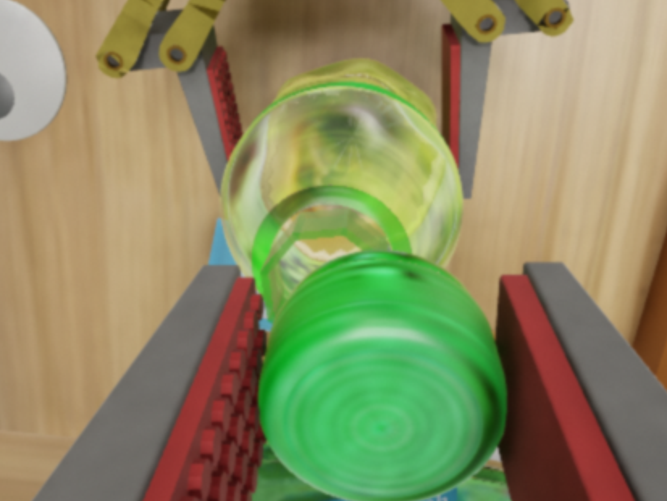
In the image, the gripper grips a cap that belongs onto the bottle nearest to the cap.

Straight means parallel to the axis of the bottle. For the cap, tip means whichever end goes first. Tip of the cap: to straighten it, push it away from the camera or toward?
Away
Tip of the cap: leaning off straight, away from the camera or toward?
Toward
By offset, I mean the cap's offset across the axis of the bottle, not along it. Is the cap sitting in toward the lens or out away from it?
in
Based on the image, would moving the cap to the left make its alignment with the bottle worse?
No
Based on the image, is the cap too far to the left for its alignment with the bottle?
No
